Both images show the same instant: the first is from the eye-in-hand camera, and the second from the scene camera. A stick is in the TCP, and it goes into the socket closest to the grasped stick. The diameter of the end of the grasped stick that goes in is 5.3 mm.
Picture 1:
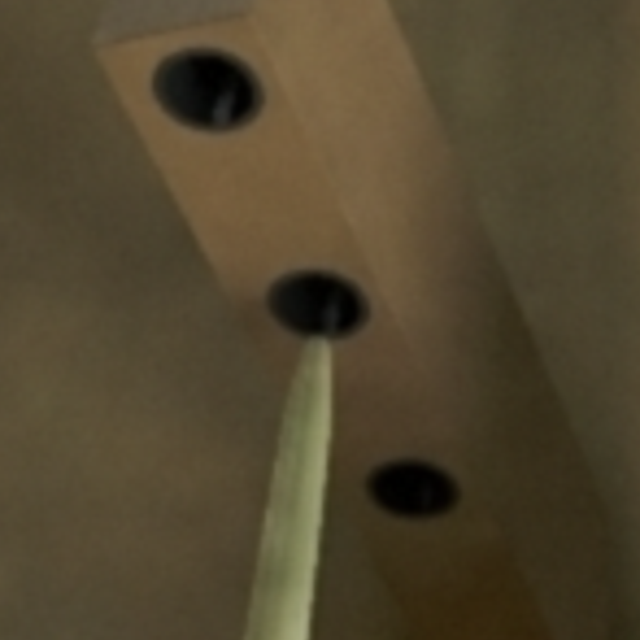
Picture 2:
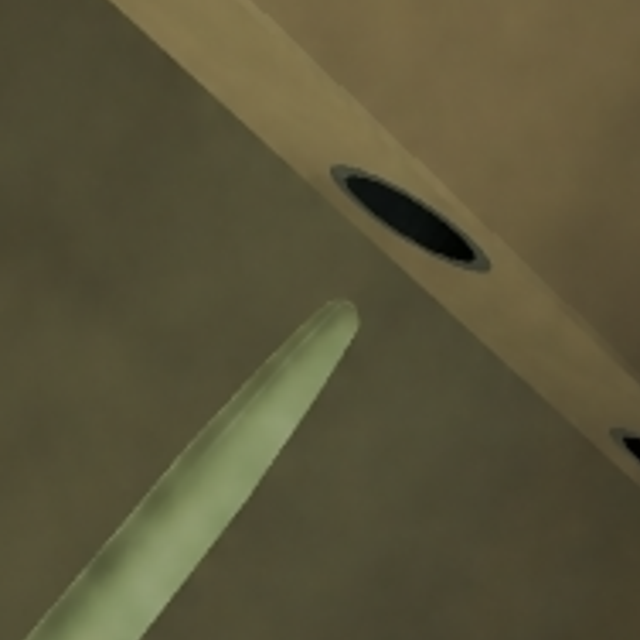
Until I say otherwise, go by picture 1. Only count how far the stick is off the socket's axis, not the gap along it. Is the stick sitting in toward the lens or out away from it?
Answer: in

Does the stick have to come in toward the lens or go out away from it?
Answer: out

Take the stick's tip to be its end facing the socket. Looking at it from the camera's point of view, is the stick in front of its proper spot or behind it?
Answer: front

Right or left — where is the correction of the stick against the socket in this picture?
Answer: Left

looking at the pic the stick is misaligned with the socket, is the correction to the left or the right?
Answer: to the left

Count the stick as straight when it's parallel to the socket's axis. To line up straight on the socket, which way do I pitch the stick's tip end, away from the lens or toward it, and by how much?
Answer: Toward the lens, 17.7°
